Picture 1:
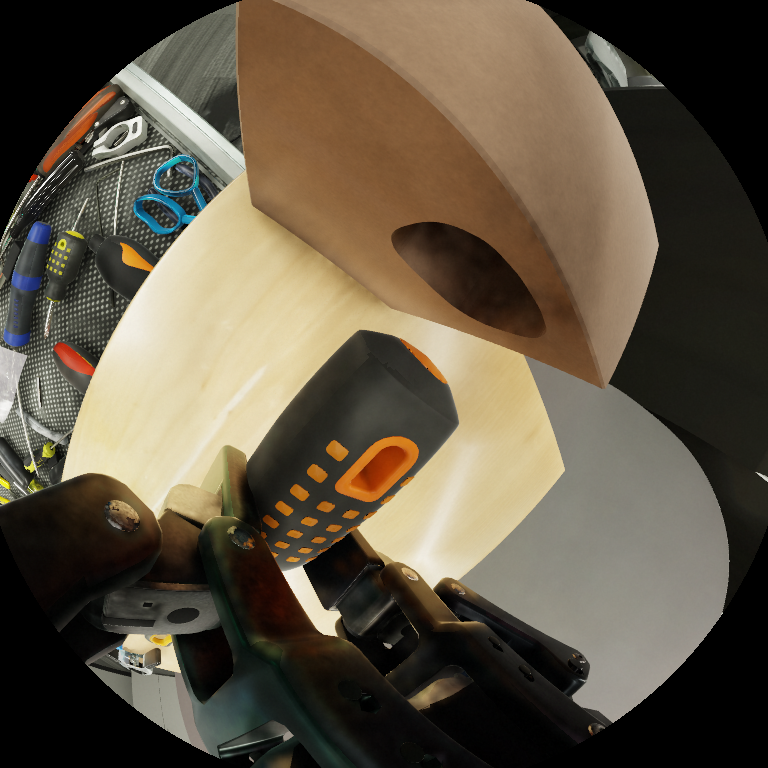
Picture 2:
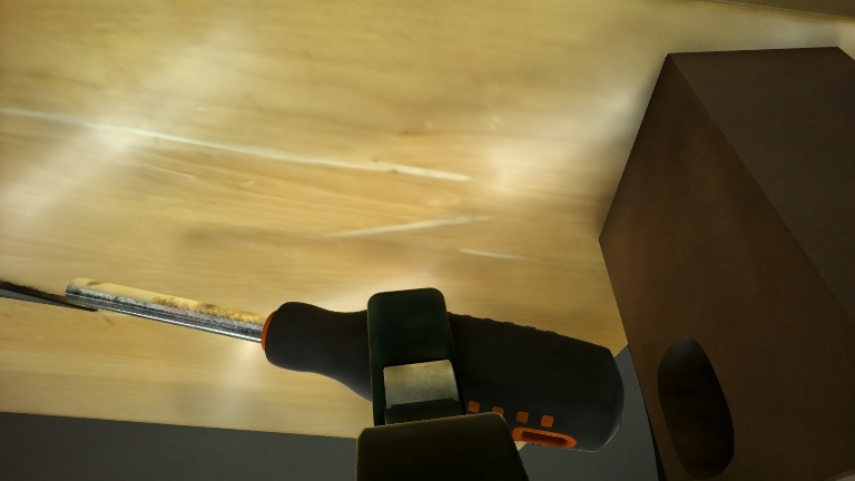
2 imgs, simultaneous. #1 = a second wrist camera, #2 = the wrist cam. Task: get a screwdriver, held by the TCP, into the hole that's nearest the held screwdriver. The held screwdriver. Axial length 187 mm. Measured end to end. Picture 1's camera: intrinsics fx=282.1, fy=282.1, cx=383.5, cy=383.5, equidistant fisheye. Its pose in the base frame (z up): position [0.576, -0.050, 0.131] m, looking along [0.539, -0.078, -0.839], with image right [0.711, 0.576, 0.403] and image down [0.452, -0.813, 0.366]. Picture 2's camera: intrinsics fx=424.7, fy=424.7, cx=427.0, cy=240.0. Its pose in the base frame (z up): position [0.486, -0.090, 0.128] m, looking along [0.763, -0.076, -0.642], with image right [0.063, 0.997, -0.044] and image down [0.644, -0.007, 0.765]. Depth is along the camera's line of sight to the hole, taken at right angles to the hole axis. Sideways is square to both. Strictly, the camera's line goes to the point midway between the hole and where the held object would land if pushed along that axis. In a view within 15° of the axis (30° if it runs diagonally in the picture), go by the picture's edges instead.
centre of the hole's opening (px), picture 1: (465, 283)
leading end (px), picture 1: (427, 356)
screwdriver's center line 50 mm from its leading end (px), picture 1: (295, 496)
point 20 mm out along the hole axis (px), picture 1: (410, 362)
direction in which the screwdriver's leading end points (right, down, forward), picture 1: [0.66, -0.72, -0.22]
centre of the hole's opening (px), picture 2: (689, 406)
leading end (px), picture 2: (620, 403)
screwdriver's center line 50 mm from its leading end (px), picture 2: (447, 367)
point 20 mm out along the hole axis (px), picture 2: (613, 404)
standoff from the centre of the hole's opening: 16.7 mm
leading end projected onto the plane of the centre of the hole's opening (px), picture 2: (682, 404)
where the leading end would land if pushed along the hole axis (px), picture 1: (470, 294)

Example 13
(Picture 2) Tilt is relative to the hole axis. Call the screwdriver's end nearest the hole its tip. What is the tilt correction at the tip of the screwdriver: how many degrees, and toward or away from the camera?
2° away from the camera

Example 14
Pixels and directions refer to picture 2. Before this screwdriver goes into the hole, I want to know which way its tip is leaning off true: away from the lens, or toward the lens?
Toward the lens

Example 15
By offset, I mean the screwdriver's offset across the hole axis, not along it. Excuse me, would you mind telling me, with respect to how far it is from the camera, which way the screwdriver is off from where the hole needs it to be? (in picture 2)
Too far from the camera

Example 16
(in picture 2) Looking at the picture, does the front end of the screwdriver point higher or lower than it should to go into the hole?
lower

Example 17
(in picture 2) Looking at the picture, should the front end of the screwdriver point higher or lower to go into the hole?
higher

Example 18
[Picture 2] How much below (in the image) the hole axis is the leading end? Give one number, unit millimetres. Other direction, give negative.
-0.3

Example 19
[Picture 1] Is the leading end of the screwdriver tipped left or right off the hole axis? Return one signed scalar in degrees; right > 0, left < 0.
7

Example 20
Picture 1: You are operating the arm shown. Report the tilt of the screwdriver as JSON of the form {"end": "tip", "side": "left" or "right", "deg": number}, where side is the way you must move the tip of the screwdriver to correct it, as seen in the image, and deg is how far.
{"end": "tip", "side": "left", "deg": 7}
